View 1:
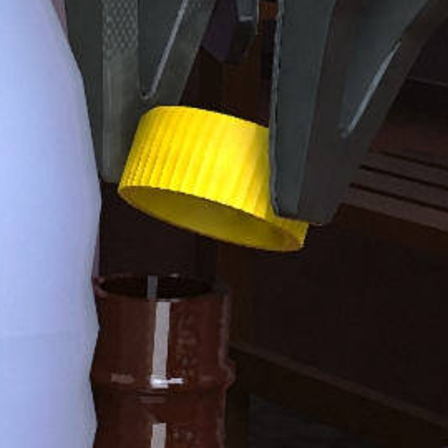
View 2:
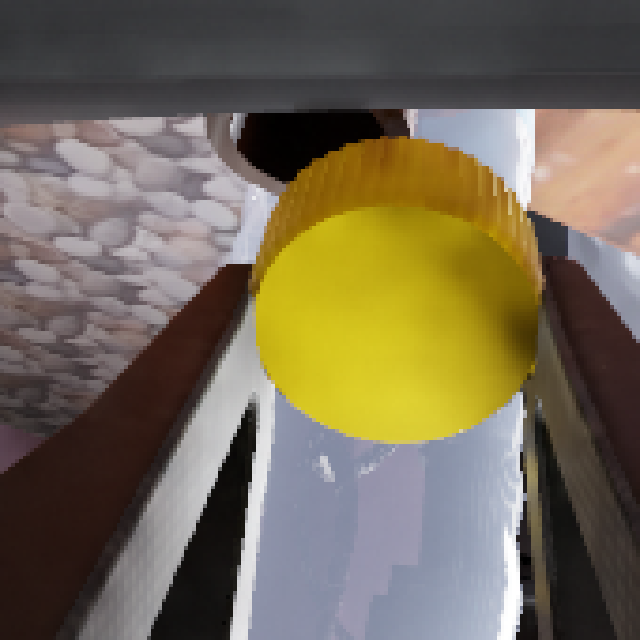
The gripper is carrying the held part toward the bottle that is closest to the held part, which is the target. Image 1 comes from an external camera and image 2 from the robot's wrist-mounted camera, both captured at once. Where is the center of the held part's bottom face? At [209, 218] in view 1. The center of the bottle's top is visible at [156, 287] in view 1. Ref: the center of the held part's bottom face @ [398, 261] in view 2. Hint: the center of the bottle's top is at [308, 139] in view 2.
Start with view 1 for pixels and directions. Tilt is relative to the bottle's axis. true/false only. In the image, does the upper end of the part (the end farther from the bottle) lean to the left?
false

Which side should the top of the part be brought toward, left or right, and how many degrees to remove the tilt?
Left, 15°

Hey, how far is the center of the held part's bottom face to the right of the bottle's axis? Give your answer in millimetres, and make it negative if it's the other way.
8.5

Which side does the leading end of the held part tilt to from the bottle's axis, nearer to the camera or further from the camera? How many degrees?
Nearer, 21 deg

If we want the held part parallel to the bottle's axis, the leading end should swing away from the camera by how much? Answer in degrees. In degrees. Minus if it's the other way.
21

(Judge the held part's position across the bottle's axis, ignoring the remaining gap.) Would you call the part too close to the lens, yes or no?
Yes

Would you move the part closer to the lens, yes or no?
No

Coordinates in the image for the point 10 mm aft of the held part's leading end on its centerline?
[227, 161]

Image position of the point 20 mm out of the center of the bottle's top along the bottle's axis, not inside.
[159, 168]

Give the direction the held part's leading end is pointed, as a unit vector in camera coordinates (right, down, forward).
[-0.30, 0.94, -0.13]

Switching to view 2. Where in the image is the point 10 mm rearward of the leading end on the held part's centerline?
[395, 310]

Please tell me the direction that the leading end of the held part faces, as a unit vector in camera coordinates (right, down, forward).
[0.09, -0.46, 0.89]

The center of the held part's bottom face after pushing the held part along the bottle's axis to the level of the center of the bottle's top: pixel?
[408, 170]

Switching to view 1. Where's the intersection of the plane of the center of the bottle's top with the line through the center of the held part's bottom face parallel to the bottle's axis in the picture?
[207, 300]
